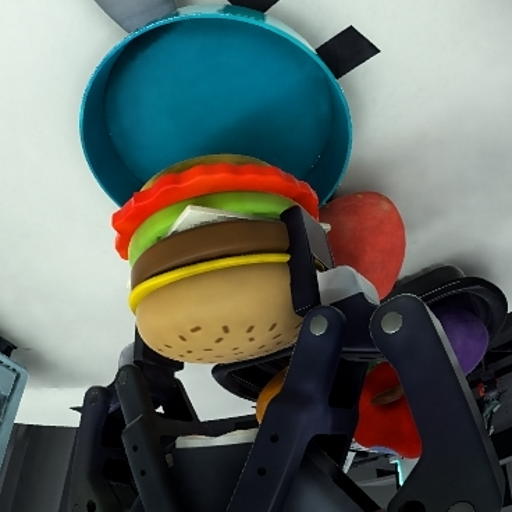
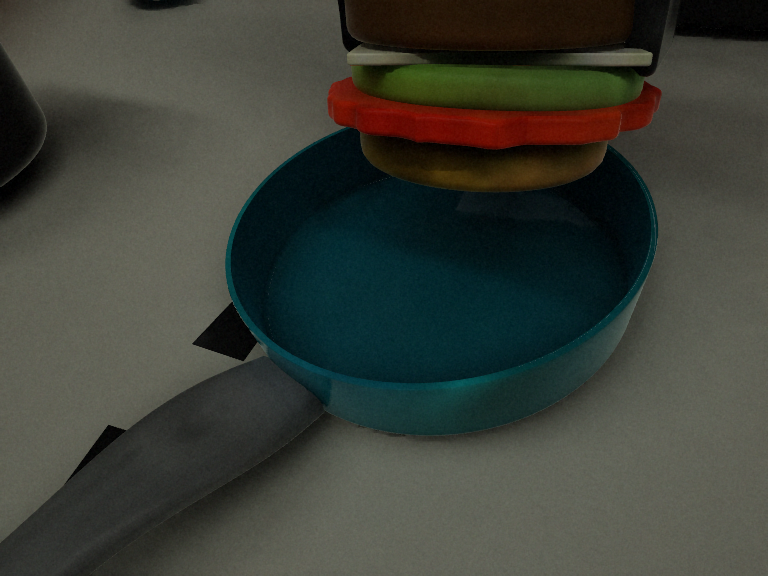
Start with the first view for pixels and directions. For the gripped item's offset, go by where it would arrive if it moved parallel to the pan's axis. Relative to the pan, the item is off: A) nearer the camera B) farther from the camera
B
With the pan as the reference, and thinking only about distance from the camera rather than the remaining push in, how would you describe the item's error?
Further from the camera than the target
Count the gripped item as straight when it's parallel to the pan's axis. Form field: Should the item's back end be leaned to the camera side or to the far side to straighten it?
The back end should be leaned 12° to the camera side.
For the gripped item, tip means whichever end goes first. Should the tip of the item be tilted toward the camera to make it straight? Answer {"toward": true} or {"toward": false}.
{"toward": false}
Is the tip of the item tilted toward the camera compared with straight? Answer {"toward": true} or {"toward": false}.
{"toward": true}
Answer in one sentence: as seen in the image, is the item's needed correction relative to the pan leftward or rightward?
Its needed correction is leftward.
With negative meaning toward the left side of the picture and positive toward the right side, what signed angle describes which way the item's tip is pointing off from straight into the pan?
-14°
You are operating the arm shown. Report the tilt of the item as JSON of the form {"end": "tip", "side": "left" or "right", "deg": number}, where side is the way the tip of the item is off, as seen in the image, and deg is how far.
{"end": "tip", "side": "left", "deg": 14}
